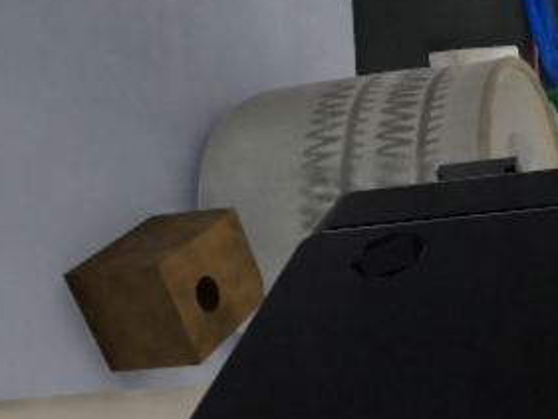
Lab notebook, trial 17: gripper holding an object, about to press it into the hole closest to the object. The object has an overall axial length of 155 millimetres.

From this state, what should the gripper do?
Swing the object's back end 2.5 degrees up in the image and 3.2 degrees farther from the camera, pivoting on its leading end. Move the object 2.7 mm closer to the camera. Then push it straight in.

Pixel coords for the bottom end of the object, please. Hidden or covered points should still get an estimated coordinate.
(271, 288)

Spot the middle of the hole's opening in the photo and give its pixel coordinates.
(208, 294)

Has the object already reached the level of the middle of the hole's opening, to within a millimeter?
no

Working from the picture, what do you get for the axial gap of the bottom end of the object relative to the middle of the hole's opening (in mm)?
14.2

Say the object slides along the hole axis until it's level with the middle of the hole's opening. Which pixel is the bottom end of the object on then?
(215, 293)
